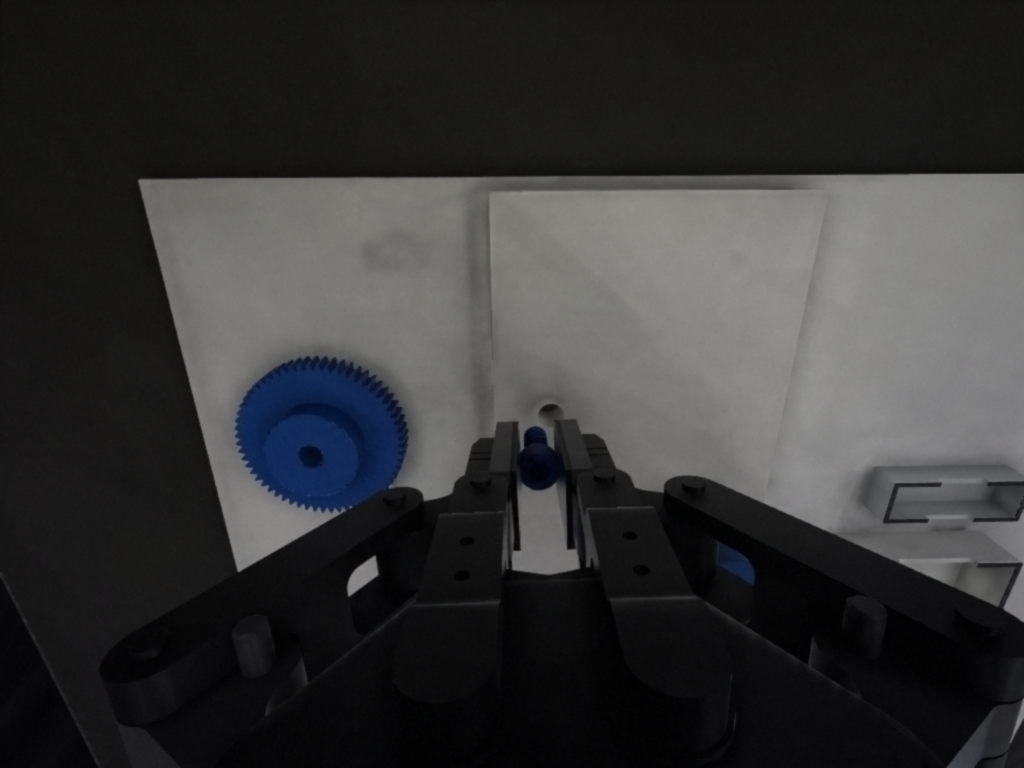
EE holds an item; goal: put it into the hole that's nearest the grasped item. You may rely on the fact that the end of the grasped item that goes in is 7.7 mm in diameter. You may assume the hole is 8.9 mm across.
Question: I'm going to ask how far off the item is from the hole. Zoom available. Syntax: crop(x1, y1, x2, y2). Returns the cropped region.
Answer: crop(470, 380, 580, 490)
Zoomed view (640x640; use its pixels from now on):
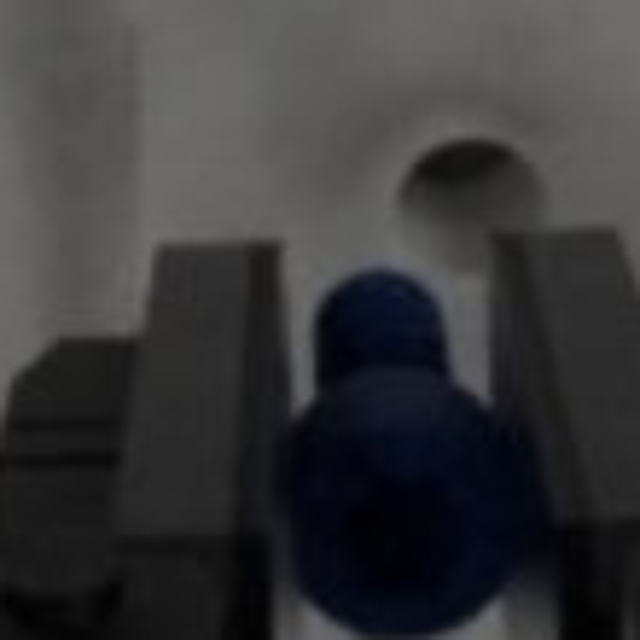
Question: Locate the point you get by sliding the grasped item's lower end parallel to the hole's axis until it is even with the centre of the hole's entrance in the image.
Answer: (368, 254)
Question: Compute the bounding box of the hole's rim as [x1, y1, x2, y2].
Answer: [396, 142, 544, 276]
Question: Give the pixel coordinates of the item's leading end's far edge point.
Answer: (388, 390)
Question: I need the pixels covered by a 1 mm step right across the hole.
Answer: 16.4
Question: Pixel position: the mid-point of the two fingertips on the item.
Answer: (398, 461)
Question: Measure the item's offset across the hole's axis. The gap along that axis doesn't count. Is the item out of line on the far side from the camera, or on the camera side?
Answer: On the far side from the camera, 2 mm.
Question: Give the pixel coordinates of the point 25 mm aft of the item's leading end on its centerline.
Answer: (401, 524)
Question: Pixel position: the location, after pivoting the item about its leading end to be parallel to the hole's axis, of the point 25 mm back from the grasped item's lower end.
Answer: (406, 559)
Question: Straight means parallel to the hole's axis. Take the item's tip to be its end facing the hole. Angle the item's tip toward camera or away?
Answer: toward
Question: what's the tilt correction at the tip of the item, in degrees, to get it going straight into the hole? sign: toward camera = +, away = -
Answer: +5°
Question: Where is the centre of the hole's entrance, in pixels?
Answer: (470, 210)
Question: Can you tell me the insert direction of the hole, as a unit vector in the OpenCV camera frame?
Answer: [-0.02, -0.37, 0.93]
